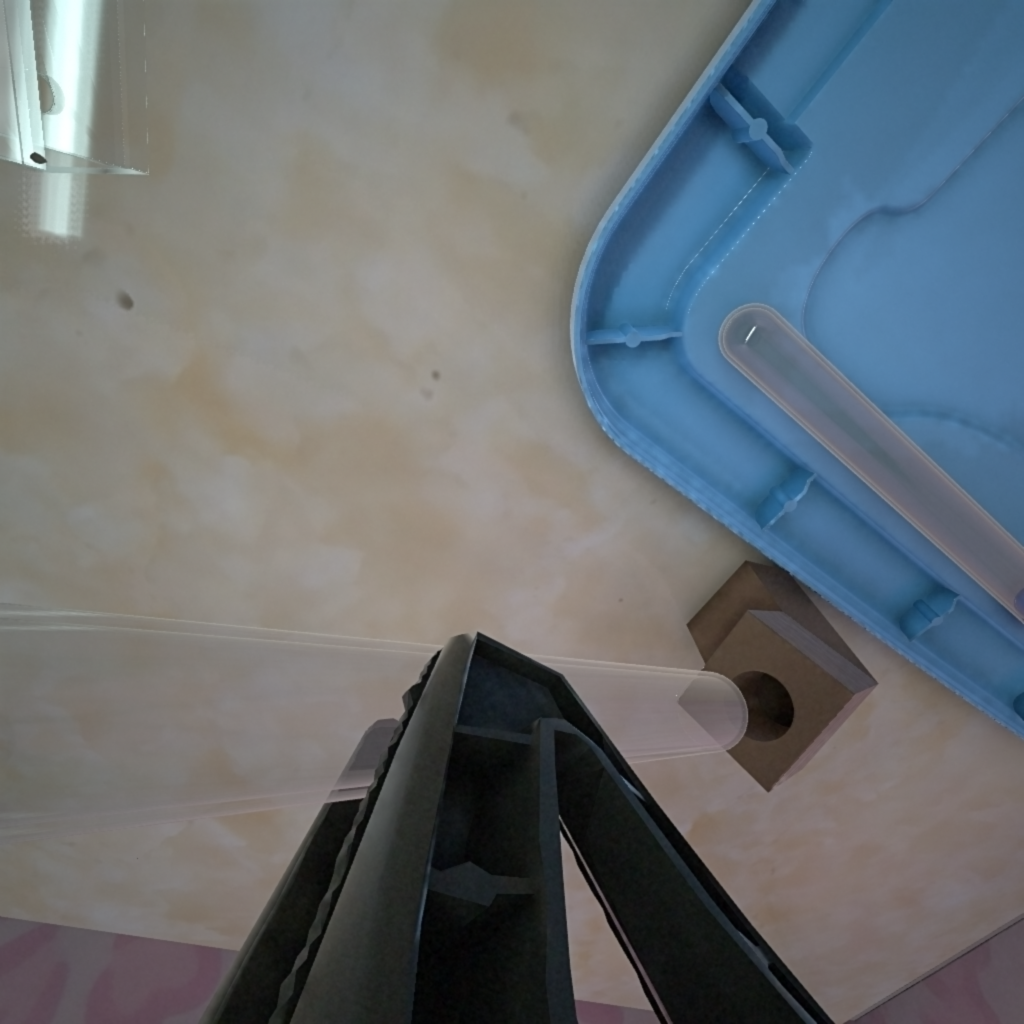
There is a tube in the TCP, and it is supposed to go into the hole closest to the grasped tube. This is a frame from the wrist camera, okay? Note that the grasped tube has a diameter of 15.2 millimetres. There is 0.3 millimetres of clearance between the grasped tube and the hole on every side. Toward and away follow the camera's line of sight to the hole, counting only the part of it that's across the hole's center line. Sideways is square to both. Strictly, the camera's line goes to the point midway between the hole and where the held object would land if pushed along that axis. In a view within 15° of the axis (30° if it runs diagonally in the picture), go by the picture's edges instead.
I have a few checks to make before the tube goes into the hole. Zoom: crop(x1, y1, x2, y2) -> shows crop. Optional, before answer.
crop(510, 570, 820, 880)
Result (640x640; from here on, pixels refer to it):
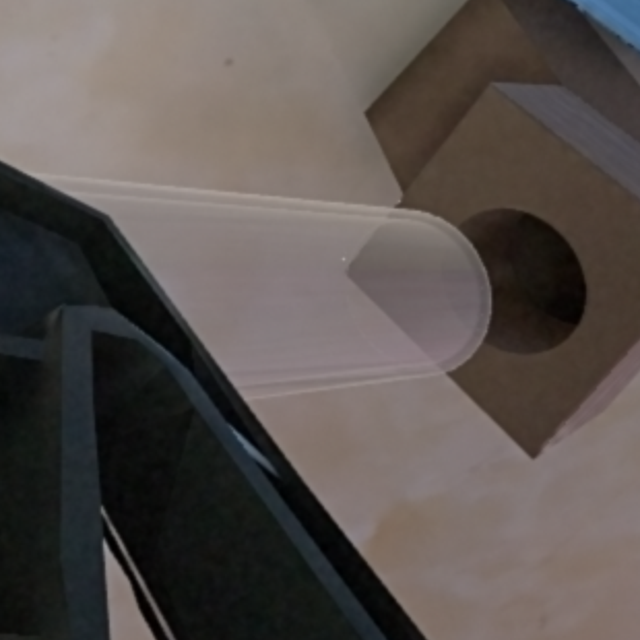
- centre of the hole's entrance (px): (511, 280)
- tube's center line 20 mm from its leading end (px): (315, 292)
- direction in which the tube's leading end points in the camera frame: [0.65, 0.24, 0.72]
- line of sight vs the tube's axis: 23 degrees
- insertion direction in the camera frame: [0.65, 0.14, 0.75]
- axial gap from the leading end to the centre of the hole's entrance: 28.0 mm
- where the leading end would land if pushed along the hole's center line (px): (508, 263)
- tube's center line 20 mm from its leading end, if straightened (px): (318, 318)
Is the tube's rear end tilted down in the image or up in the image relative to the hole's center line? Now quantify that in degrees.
6 degrees up
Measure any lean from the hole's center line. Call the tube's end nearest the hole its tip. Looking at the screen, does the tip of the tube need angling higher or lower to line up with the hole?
Higher
